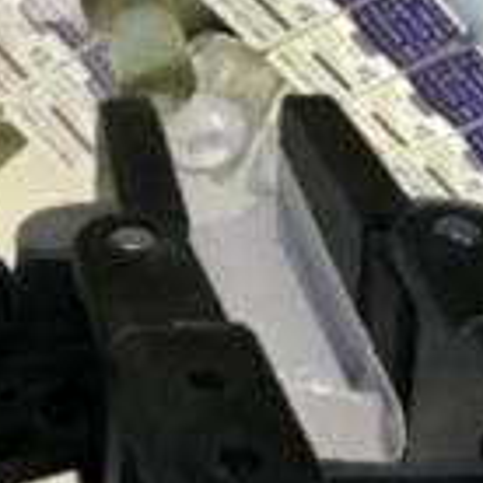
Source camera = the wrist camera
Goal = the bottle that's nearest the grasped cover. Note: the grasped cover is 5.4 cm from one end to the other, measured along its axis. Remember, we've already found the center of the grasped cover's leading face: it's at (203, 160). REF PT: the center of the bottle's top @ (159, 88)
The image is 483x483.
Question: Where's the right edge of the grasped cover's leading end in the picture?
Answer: (276, 139)
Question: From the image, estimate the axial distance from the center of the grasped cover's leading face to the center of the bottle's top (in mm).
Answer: 17.4 mm
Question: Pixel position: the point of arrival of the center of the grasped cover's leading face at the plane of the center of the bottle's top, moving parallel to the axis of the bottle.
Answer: (182, 92)
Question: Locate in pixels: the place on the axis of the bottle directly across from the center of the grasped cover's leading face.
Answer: (177, 156)
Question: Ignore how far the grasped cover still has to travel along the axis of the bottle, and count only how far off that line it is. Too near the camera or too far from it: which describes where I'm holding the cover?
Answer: Too far from it.
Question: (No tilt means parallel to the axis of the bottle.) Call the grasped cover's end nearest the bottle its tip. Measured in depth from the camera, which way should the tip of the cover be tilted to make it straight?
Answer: Toward the camera
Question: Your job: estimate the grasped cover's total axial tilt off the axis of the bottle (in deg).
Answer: 5°
